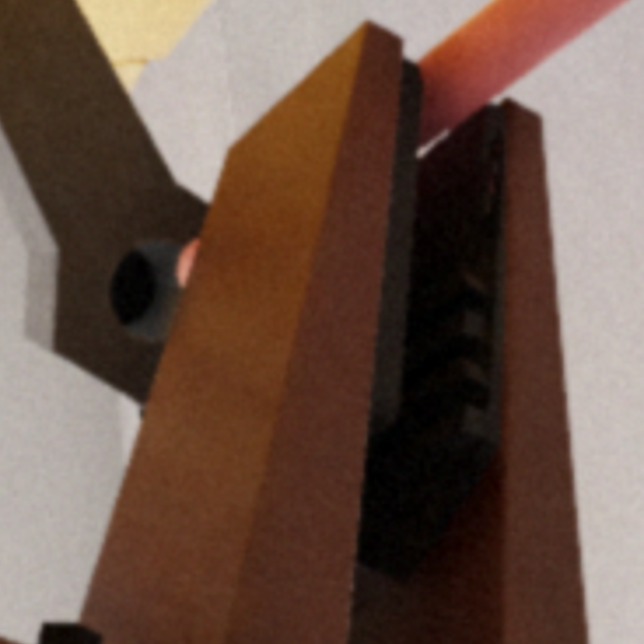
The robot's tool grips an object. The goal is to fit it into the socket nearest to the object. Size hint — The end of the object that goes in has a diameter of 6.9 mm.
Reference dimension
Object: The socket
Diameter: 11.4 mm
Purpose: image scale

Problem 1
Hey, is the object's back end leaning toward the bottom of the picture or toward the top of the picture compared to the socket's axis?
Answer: Up
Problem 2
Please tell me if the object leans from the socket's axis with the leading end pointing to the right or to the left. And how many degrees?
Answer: Left, 16°
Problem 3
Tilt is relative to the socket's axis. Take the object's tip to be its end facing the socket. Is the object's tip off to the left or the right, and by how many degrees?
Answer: The left, 16°
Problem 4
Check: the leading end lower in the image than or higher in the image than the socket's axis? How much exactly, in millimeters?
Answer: Higher, 1.5 mm
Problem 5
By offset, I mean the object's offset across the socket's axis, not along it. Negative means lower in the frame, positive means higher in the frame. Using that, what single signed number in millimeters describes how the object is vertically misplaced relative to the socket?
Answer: +1.5 mm
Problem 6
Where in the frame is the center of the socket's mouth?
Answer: (157, 289)
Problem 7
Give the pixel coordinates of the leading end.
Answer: (193, 277)
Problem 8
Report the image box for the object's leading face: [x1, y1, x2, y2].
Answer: [171, 253, 216, 302]
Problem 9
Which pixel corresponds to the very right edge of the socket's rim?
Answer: (204, 289)
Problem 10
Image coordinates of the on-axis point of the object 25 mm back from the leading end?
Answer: (303, 194)
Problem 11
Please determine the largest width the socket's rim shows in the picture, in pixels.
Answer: 99 px
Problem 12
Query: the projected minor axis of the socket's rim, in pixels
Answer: 93 px
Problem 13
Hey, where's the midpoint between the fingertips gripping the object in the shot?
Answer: (377, 141)
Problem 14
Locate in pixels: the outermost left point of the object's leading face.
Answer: (171, 274)
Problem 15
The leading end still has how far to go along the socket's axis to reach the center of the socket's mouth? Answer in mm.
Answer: Unclear from nearly end-on: probably 0 to 12 mm. A side view would help.
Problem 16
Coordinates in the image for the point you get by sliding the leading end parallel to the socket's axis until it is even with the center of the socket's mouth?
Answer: (191, 277)
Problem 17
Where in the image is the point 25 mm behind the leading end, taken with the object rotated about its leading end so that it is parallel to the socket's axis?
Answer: (245, 278)
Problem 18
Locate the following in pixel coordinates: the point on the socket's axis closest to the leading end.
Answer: (159, 290)
